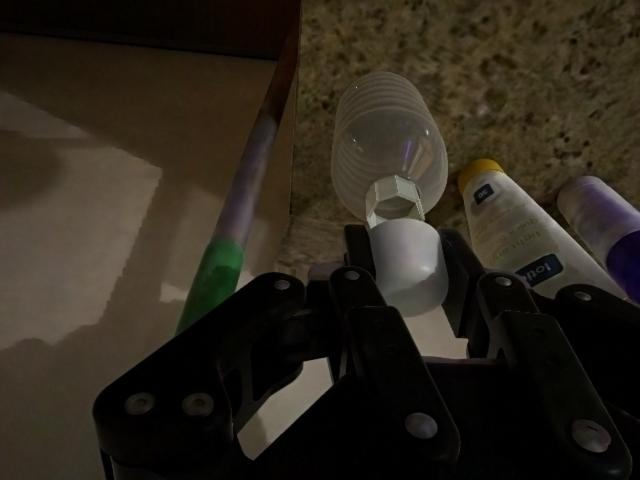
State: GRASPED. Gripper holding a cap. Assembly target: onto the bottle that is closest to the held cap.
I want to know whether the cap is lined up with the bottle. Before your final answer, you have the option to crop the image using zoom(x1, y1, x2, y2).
zoom(290, 150, 500, 360)
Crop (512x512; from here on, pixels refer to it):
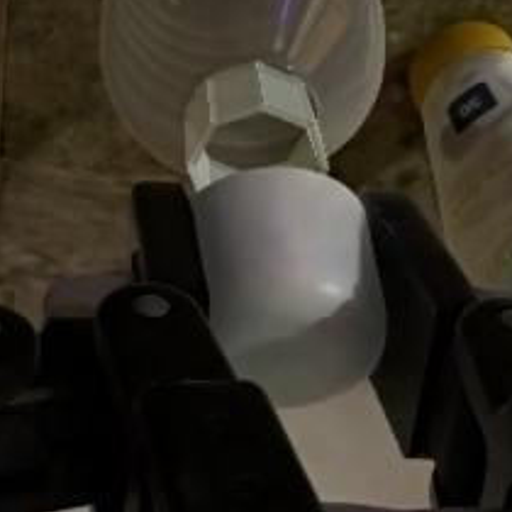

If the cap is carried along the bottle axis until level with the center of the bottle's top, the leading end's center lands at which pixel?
[256, 158]

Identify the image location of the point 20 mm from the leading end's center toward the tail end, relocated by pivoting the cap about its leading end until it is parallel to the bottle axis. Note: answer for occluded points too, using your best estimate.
[280, 314]

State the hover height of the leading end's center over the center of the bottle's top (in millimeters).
26.1 mm

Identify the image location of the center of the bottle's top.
[257, 168]

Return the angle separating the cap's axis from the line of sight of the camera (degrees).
46 degrees

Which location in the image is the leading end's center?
[268, 238]

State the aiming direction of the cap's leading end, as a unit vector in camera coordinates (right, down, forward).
[0.01, -0.70, 0.71]

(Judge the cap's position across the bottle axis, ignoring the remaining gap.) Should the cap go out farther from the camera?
Yes

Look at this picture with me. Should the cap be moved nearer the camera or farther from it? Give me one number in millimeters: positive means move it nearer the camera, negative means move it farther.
-1.8 mm

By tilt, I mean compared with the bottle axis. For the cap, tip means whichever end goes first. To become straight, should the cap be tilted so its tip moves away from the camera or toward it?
It should be tilted so its tip moves away from the camera.

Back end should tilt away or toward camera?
toward
